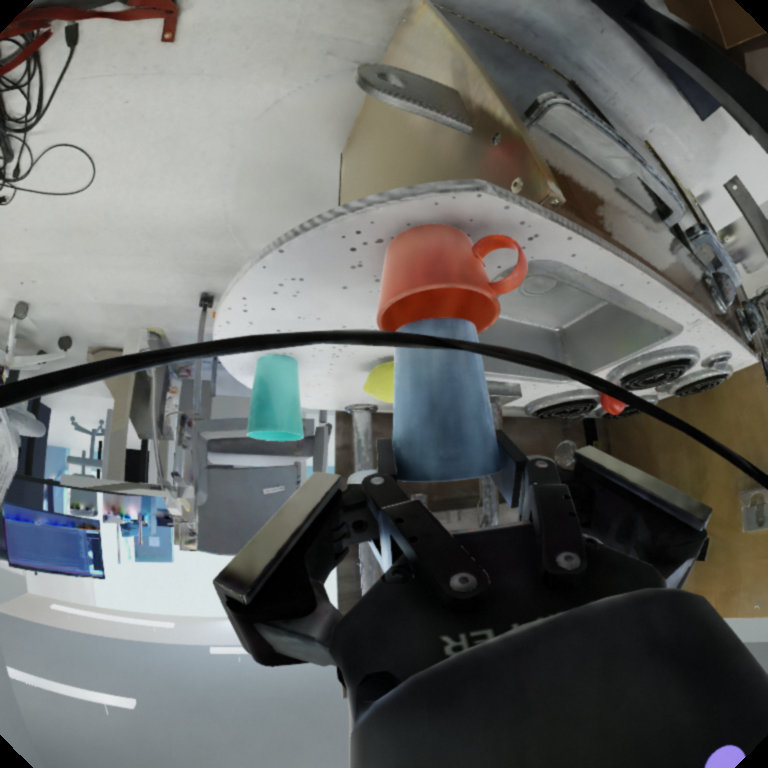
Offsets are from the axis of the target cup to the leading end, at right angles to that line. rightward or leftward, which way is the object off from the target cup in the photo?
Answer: leftward
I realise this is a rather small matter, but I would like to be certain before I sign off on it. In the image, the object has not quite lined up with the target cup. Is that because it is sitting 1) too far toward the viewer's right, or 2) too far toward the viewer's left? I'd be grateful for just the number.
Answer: 2
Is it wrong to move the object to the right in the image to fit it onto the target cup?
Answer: No
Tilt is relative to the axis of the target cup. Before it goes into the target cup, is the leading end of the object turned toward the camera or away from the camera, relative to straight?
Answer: toward
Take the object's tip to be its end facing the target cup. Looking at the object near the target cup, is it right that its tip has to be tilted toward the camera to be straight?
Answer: No
